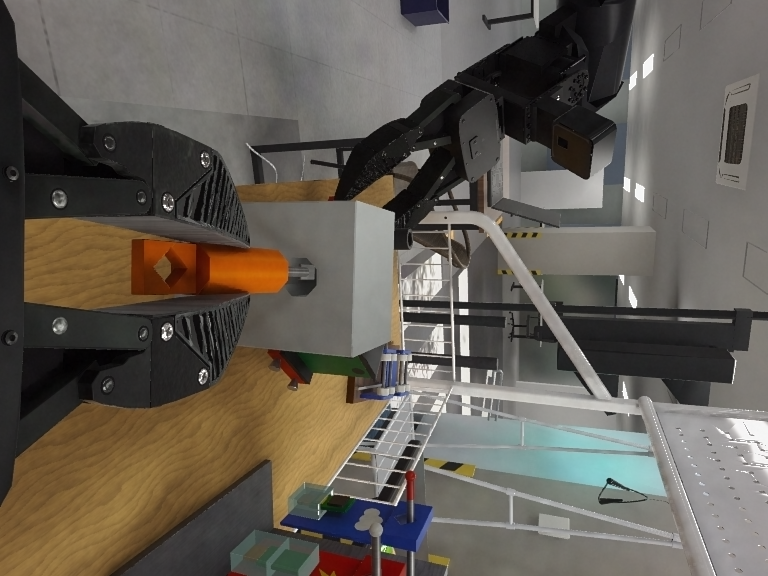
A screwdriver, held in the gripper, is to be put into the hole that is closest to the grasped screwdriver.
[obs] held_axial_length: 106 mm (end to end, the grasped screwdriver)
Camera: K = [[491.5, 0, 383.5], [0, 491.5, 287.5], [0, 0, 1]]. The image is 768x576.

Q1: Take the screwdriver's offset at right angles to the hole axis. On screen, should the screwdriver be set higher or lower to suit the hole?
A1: lower
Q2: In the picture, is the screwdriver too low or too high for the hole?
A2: It's too high in the picture.
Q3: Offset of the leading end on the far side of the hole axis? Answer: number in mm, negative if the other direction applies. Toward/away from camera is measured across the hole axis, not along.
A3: -11.7
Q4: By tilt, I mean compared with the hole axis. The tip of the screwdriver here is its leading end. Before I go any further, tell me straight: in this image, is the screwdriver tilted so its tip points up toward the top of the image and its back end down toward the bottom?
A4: No
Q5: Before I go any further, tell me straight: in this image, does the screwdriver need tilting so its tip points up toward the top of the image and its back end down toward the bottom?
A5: Yes
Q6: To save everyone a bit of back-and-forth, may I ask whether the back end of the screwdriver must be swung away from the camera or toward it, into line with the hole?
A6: Toward
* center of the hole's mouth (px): [299, 277]
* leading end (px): [313, 272]
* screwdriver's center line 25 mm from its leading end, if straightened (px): [288, 272]
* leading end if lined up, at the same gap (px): [294, 277]
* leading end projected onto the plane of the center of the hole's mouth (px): [318, 272]
